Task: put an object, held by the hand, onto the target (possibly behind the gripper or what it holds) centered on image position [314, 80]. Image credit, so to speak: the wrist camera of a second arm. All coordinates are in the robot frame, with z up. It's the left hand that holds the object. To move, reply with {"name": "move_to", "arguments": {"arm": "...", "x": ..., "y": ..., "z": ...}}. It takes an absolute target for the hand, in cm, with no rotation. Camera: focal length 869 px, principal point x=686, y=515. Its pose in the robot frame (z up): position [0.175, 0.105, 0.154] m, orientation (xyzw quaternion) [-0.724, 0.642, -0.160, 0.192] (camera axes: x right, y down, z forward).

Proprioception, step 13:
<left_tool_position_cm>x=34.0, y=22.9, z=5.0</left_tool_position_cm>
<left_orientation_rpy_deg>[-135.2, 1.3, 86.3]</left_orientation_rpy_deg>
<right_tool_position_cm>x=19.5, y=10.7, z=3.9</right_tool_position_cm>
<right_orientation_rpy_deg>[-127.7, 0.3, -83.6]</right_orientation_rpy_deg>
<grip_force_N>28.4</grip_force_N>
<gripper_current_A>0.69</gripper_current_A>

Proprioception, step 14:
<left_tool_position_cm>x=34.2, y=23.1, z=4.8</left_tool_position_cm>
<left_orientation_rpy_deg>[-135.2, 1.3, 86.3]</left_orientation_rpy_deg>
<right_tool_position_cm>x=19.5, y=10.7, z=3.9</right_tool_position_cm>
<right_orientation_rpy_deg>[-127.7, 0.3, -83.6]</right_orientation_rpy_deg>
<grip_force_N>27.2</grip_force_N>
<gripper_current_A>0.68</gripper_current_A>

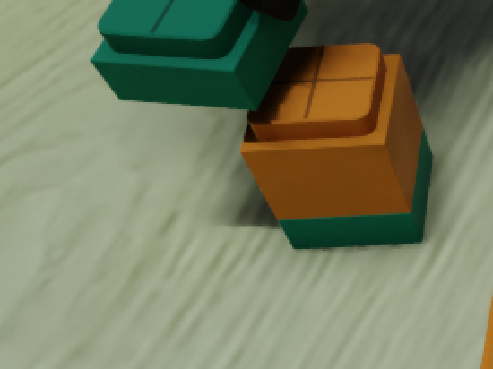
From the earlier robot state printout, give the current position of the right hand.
x=19.5, y=10.7, z=3.9
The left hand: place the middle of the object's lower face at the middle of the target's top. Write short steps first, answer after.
Now at x=34.2, y=23.1, z=4.8
Move by x=0.0, y=-2.0, z=-0.5
x: 34.2 + 0.0 = 34.2
y: 23.1 - 2.0 = 21.1
z: 4.8 - 0.5 = 4.3
=> {"name": "move_to", "arguments": {"arm": "left", "x": 34.2, "y": 21.1, "z": 4.3}}
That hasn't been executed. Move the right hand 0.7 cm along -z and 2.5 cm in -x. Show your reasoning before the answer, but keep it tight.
Now at x=19.5, y=10.7, z=3.9
Move by x=-2.5, y=0.0, z=-0.7
x: 19.5 - 2.5 = 17.0
y: 10.7 + 0.0 = 10.7
z: 3.9 - 0.7 = 3.2
=> {"name": "move_to", "arguments": {"arm": "right", "x": 17.0, "y": 10.7, "z": 3.2}}
